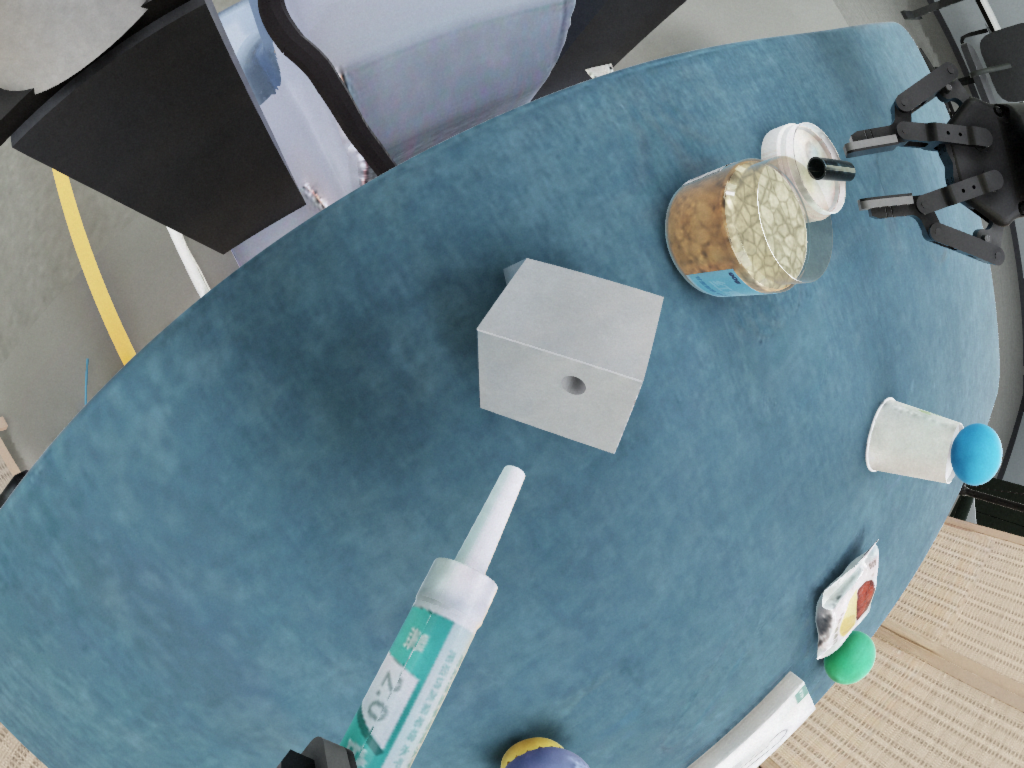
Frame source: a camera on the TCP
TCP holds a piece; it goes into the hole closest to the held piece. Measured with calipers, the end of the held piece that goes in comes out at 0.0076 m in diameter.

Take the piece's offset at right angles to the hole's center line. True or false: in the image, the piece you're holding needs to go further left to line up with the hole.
False
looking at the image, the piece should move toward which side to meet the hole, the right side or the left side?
the right side
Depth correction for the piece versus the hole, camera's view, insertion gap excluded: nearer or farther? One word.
farther
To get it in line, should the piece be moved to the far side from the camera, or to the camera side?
To the far side from the camera, 4.1 mm.
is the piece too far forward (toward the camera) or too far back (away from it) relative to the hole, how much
too far forward, 4.1 mm
